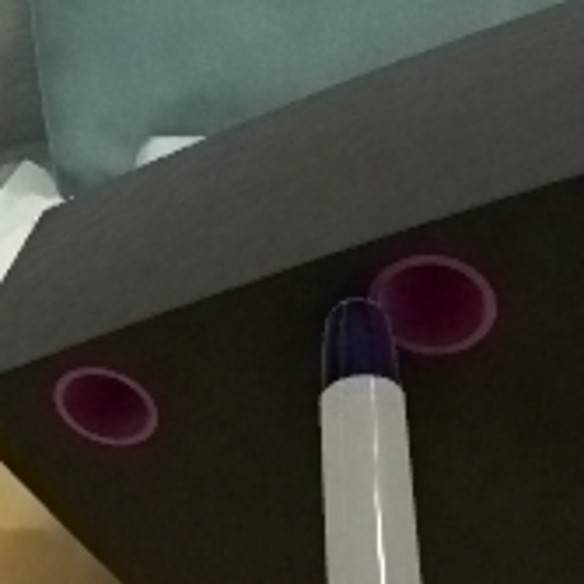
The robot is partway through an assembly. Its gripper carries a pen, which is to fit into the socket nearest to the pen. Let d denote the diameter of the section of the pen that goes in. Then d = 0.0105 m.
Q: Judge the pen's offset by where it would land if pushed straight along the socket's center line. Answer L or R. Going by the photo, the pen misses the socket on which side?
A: L
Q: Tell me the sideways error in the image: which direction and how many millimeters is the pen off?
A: Left, 9.8 mm
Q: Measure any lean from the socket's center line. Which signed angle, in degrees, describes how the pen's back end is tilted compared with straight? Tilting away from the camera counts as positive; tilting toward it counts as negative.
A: +10.2°
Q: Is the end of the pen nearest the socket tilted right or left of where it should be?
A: left
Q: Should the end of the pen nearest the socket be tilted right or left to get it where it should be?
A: right
